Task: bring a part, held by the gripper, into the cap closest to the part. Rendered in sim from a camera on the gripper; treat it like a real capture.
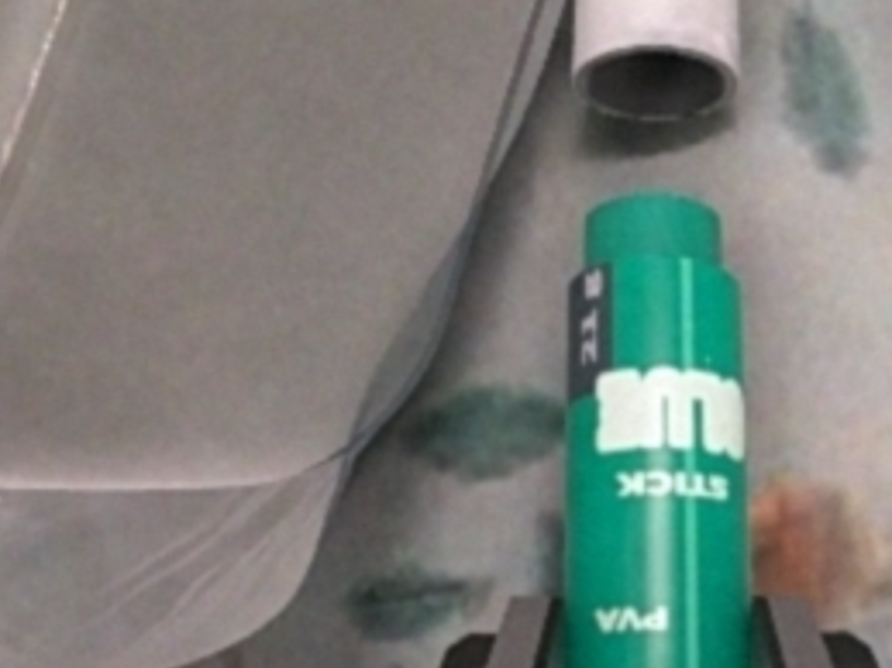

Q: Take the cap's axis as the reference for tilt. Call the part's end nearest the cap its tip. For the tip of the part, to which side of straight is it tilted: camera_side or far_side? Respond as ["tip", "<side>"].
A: ["tip", "far_side"]

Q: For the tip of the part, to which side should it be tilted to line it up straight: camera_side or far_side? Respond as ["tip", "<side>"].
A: ["tip", "camera_side"]

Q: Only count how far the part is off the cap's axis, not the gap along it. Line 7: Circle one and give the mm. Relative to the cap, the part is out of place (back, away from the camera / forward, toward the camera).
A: Back, away from the camera, 2 mm

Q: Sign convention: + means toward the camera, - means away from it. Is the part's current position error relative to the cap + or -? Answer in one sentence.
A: The error is -.

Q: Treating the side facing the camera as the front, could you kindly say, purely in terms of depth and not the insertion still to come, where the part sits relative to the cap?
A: Behind it
